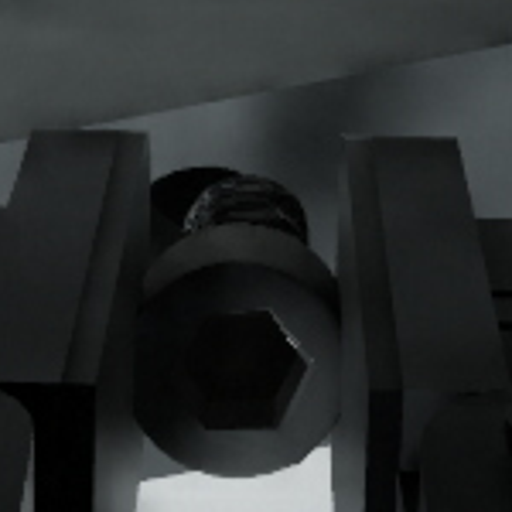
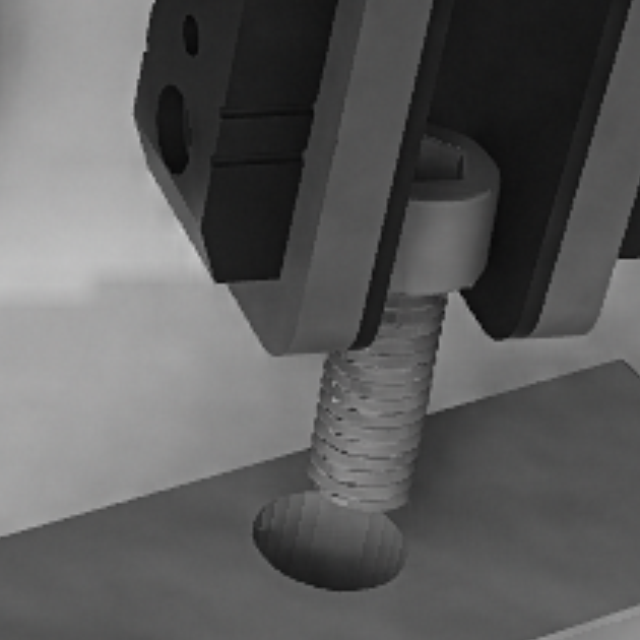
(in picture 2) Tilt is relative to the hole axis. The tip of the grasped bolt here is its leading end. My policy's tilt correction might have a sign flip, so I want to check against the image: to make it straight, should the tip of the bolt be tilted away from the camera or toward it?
The tip should be tilted away from the camera.
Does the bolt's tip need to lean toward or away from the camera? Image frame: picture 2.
It needs to lean away from the camera.
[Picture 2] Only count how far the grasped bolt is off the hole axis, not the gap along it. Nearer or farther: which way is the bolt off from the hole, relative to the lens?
Farther
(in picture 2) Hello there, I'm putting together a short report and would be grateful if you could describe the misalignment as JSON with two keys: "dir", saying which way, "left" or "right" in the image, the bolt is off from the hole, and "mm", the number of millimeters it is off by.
{"dir": "right", "mm": 1}
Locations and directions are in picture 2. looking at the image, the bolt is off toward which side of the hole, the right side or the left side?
the right side
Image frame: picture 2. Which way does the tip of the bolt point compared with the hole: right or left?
Right
